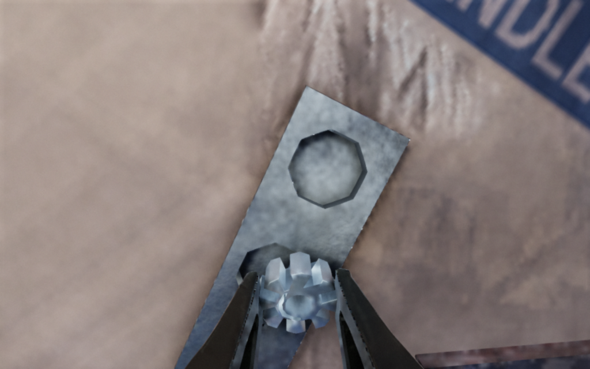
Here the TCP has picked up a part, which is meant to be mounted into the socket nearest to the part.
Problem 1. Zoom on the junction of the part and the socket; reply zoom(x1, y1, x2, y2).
zoom(200, 160, 390, 350)
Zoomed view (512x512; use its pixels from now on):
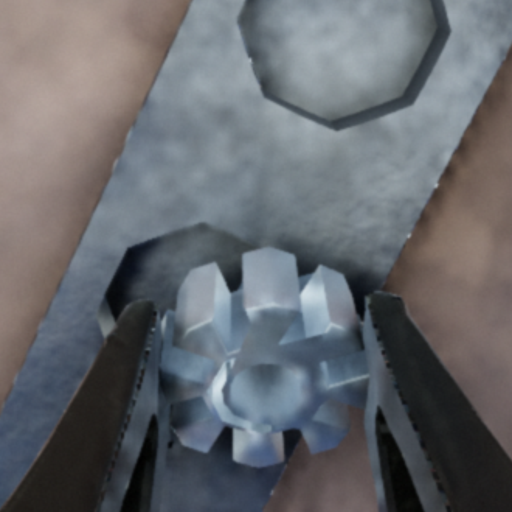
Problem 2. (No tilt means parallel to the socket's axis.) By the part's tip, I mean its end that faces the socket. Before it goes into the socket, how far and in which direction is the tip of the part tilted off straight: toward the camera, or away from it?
15° toward the camera
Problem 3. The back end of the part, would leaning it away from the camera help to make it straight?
No
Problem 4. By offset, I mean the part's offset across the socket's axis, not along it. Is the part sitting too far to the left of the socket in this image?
No
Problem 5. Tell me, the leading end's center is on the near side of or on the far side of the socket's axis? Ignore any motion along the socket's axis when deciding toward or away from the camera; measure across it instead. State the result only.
near side
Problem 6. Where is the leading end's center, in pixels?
(262, 327)
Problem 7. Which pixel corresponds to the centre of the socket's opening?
(198, 319)
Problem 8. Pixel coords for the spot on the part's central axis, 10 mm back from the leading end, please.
(264, 380)
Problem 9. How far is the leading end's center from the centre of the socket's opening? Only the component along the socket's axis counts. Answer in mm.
5.0 mm
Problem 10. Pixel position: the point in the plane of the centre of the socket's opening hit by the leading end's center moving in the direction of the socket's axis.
(260, 311)
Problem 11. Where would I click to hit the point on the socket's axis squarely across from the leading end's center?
(196, 336)
